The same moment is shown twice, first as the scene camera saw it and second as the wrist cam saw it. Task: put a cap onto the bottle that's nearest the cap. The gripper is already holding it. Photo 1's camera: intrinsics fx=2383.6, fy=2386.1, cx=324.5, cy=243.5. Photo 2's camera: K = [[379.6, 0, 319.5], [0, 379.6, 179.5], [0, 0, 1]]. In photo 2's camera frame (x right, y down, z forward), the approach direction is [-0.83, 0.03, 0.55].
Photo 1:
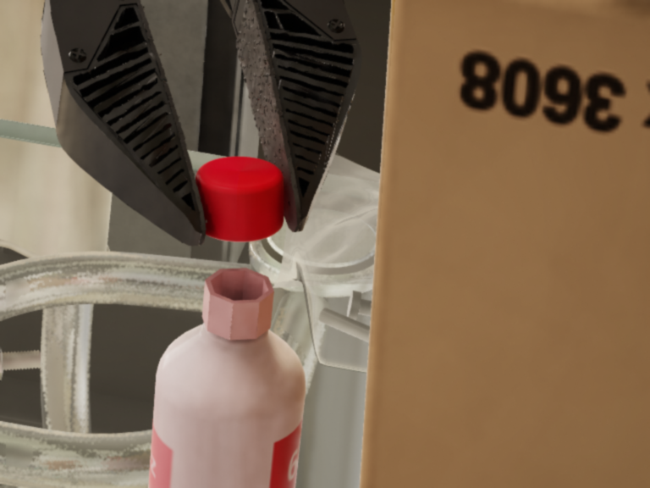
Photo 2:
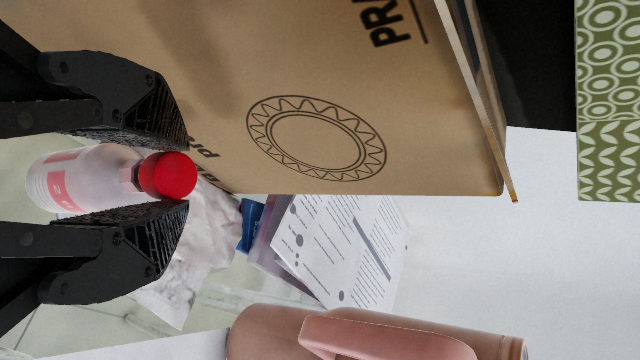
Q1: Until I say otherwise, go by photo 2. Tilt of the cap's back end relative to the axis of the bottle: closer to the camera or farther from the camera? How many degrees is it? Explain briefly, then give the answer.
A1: If it were straight, the cap would be seen about 34° from end-on
It's seen about 28° from end-on
Its back end leans 34 - 28 = 6° closer to the camera, so its leading end points farther from the camera
Final answer: 6° closer
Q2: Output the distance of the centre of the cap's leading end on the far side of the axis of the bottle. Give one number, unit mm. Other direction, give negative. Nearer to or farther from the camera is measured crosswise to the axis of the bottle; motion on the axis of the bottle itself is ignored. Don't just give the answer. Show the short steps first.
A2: Photo 2: leading end at [161, 175], bottle at [147, 175]
Photo 1: leading end at [238, 225], bottle at [240, 285]
Let g be the gap along the axis, d the offset away from photo 2's camera, and s the offset downward in photo 2
s ≈ 0.5 mm
In photo 2 it looks 6.4 mm out along the axis: 0.53 g + 0.85 d = 6.4
In photo 1 it looks 16.0 mm out along the axis: 0.85 g - 0.49 d - 0.2 s = 16.0
Solving: g = 17.1 mm, d = -3.1 mm
Final answer: -3.1
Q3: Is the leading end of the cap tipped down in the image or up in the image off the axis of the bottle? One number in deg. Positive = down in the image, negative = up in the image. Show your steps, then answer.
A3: Leading end at [161, 175]
10 mm back along its center line: [171, 175]
If it were straight, that would be at [173, 175]
The difference has a component of 0.3 px down in the image
At about 2.05 px/mm, that's 0.3 / 2.05 = 0.1 mm
Its back end leans asin(0.1 / 10) = 1° that way, so its leading end points up in the image
Final answer: -1
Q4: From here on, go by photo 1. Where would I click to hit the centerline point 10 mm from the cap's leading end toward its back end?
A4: [239, 190]
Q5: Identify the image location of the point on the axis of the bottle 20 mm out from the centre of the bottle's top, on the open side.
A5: [245, 221]
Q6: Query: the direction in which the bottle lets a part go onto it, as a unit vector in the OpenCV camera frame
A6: [-0.09, 0.86, 0.51]
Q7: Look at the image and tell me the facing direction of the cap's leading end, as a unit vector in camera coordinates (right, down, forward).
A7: [-0.03, 0.90, 0.43]
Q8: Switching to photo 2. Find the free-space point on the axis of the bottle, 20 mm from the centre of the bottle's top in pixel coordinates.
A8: [170, 174]
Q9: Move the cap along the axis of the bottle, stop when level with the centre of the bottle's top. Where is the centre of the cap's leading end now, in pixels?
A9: [141, 177]
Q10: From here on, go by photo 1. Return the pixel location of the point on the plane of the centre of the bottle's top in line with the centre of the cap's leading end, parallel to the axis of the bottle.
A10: [234, 279]
